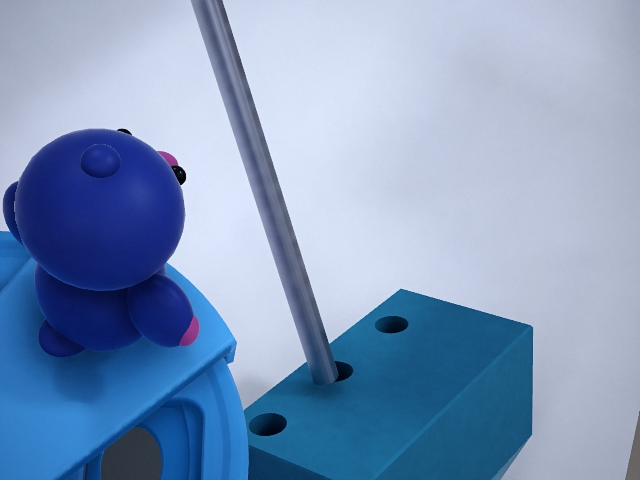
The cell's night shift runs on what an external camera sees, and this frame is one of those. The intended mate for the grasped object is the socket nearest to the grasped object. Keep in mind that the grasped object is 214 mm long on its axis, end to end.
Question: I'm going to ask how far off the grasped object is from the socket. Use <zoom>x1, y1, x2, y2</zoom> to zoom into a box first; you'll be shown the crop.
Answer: <zoom>210, 280, 390, 460</zoom>
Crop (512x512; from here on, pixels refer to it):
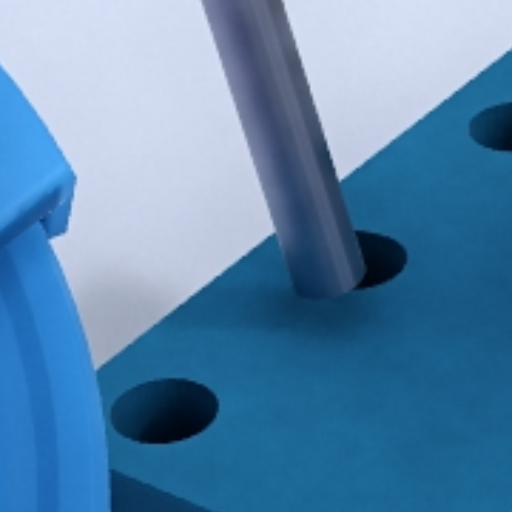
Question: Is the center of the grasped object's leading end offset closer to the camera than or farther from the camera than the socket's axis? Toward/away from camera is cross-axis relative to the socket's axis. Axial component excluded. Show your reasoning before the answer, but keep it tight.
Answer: Leading end at [330, 280], socket at [351, 259]
Gap along the axis ≈ 3.1 mm
Pushed straight in, it lands at [333, 312]
Its miss has a component of 51.3 px closer to the camera
Scale that way ≈ 6.81 px/mm
Offset = 51.3 / 6.81 = 7.5 mm
Answer: closer
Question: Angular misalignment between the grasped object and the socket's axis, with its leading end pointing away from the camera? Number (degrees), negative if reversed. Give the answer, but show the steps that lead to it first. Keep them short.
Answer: Leading end at [330, 280]
10 mm back along its center line: [301, 175]
If it were straight, that would be at [320, 174]
The difference has a component of 1.3 px farther from the camera
At about 6.65 px/mm, that's 1.3 / 6.65 = 0.2 mm
Its tail end leans asin(0.2 / 10) = 1° that way, so its leading end points closer to the camera
Answer: -1
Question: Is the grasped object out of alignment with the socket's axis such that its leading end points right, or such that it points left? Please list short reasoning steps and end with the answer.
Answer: Leading end at [330, 280]
10 mm back along its center line: [301, 175]
If it were straight, that would be at [320, 174]
The difference has a component of 19.6 px left
At about 12.7 px/mm, that's 19.6 / 12.7 = 1.5 mm
Its tail end leans asin(1.5 / 10) = 9° that way, so its leading end points right
Answer: right
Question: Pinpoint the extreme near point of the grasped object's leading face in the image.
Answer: [331, 300]
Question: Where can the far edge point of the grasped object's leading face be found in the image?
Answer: [328, 260]
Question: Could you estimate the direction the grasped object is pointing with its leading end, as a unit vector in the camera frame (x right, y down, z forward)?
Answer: [0.23, 0.88, 0.42]
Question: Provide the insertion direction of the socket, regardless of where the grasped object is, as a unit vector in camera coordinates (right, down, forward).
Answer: [0.08, 0.89, 0.44]
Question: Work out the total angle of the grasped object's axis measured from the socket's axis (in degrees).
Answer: 9 degrees
